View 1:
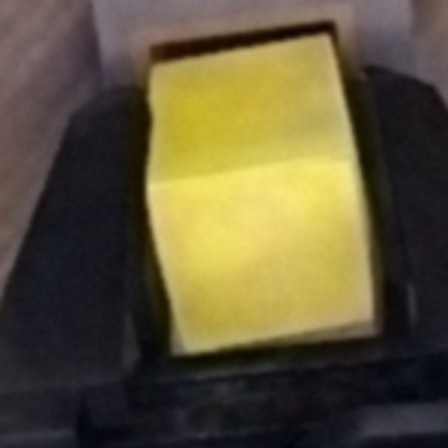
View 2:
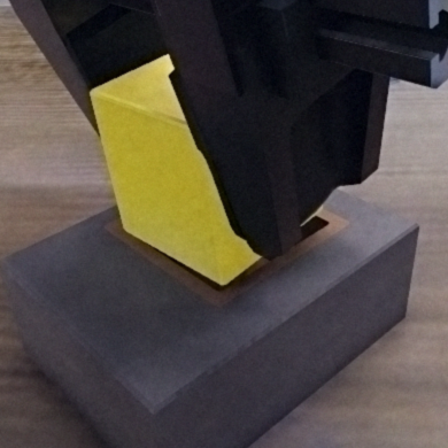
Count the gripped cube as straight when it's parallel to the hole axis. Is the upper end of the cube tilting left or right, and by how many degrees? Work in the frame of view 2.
Left, 3.6 degrees
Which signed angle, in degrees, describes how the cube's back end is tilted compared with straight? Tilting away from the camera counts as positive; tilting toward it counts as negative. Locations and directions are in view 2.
-2.0°
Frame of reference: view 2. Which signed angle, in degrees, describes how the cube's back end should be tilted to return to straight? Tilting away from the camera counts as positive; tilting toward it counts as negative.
+2.0°
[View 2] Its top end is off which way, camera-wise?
Toward the camera.
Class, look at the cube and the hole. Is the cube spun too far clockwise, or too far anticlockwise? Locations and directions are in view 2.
anticlockwise
